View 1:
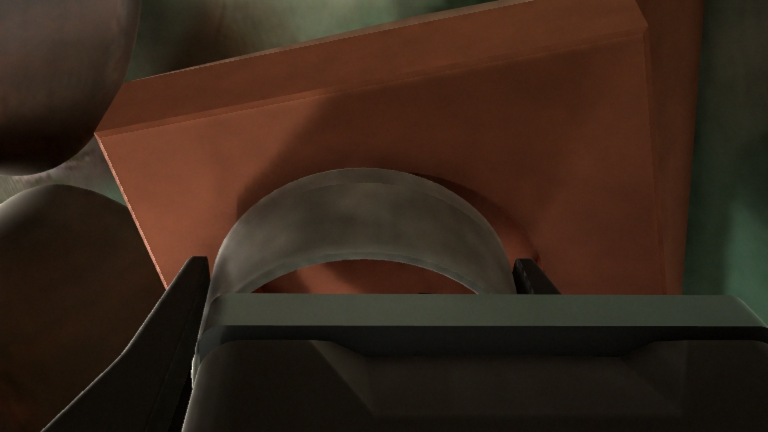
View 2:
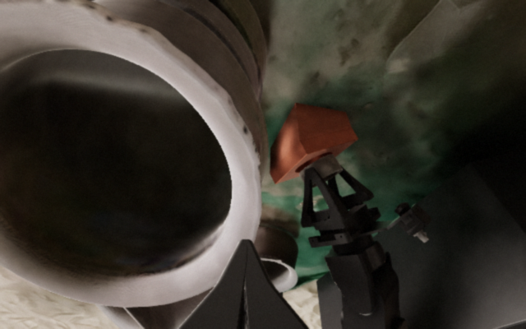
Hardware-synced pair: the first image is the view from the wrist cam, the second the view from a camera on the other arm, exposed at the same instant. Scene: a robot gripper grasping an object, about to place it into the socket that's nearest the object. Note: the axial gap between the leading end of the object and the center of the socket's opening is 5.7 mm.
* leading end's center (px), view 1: (362, 295)
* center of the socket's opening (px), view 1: (391, 302)
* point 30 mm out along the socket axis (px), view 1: (387, 412)
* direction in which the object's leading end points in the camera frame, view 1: [-0.02, -0.54, 0.84]
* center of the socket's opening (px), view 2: (313, 162)
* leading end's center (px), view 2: (316, 164)
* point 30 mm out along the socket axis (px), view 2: (323, 180)
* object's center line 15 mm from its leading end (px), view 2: (321, 173)
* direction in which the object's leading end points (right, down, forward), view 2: [-0.46, -0.85, 0.26]
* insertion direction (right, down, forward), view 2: [-0.41, -0.87, 0.28]
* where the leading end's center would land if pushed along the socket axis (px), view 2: (314, 161)
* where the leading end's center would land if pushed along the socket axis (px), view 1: (364, 276)

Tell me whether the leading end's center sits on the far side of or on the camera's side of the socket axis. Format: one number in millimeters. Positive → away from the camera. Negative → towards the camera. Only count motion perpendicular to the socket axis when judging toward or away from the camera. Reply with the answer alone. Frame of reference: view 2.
-8.2

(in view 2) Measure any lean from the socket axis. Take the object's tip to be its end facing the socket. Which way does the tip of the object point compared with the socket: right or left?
Left

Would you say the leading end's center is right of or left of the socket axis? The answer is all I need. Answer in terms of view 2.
right

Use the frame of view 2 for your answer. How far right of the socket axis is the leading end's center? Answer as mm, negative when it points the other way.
+1.8

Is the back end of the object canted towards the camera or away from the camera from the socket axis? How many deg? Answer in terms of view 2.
2 deg away

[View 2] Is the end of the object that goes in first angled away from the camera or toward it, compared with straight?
toward

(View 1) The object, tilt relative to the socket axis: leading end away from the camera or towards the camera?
away

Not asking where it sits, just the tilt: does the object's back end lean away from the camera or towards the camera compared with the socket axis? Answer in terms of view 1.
towards

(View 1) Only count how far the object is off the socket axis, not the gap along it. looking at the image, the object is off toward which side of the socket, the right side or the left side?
the left side

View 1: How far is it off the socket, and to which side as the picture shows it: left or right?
5.8 mm to the left
